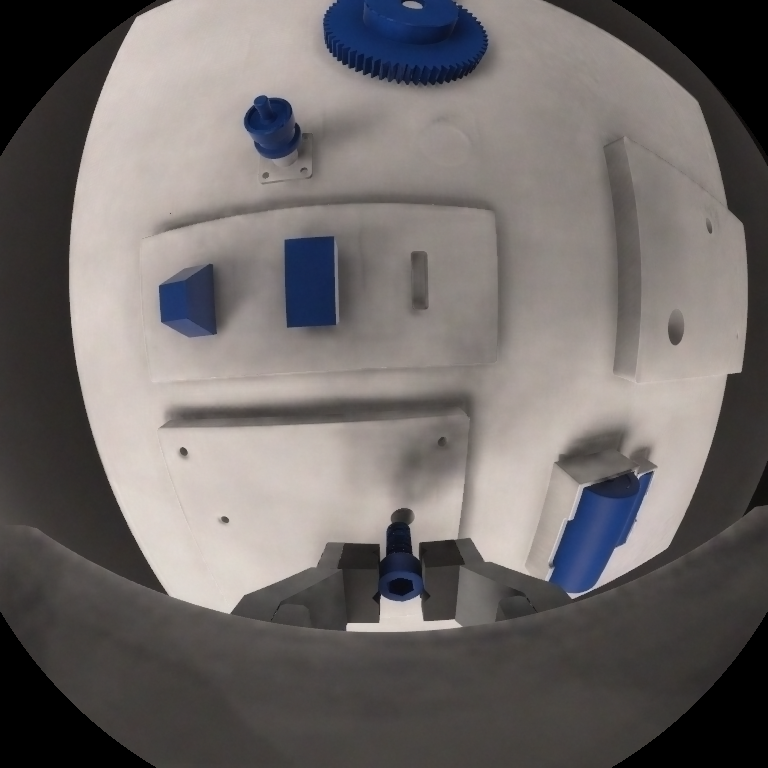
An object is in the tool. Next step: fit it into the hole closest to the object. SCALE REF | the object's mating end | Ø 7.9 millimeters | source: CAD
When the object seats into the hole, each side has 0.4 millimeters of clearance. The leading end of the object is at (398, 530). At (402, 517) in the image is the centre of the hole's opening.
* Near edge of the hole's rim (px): (400, 508)
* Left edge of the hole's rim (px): (391, 520)
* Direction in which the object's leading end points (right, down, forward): [0.02, -0.12, 0.99]
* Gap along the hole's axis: 9.2 mm
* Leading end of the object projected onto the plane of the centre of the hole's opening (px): (394, 513)
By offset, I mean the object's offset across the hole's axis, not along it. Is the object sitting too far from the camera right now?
No
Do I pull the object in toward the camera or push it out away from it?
Push it out away from the camera, 2.7 mm.
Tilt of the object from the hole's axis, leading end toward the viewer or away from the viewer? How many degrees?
9 degrees away
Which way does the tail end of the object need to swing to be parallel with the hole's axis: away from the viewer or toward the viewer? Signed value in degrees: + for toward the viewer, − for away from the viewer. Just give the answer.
-9
